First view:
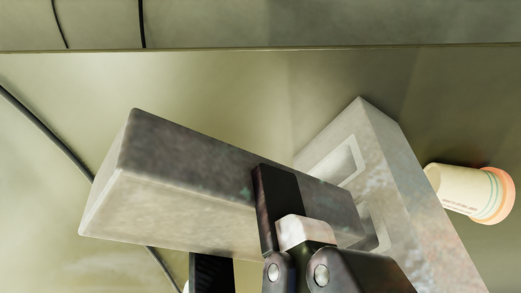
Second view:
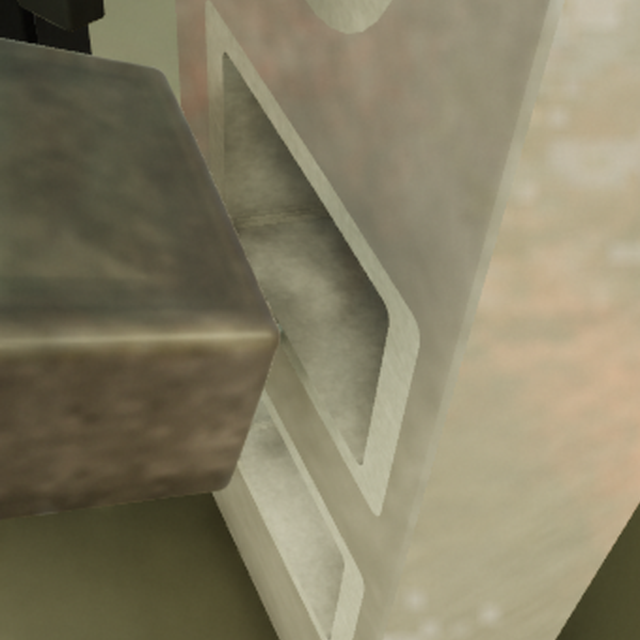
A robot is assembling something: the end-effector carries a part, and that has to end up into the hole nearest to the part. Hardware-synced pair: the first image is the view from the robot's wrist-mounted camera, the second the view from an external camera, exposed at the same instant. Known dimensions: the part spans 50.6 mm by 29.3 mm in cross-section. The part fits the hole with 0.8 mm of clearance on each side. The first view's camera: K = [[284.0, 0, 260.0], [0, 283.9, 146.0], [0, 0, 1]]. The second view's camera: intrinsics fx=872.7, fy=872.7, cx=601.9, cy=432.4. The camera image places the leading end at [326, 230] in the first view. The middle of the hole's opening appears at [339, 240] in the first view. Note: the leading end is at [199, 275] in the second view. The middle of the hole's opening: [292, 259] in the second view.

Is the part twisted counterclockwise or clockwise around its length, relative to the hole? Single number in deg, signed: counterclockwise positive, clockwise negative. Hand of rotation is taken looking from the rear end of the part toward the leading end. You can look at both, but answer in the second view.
-1.3
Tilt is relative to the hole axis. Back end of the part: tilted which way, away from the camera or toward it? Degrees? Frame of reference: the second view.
Toward the camera, 6.5°
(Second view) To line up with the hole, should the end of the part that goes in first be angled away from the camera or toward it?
toward
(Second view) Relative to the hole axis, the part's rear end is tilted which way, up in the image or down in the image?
Up
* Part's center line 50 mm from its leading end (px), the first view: [260, 213]
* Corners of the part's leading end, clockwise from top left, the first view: [294, 225], [350, 189], [369, 237], [303, 269]
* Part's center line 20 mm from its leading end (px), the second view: [17, 270]
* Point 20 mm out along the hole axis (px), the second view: [132, 285]
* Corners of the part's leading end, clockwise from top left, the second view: [167, 63], [293, 335], [232, 494], [132, 233]
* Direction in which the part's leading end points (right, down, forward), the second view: [0.73, -0.09, 0.68]
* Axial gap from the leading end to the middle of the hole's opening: 11.7 mm
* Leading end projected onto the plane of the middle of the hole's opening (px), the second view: [288, 261]
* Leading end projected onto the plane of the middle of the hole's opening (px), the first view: [340, 237]
